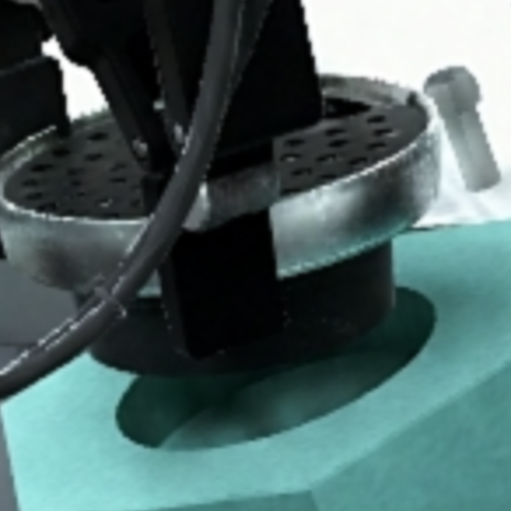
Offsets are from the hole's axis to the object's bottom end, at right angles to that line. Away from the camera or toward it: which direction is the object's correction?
Toward the camera.
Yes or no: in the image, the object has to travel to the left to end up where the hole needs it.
No
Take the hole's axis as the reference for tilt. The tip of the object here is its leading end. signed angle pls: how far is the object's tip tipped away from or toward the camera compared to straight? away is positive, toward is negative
-4°
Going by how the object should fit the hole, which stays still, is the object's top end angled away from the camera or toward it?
The top end is angled 4 degrees away from the camera.
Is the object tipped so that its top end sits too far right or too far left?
right
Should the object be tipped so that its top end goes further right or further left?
left
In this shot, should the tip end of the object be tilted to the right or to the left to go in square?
It should be tilted to the right.
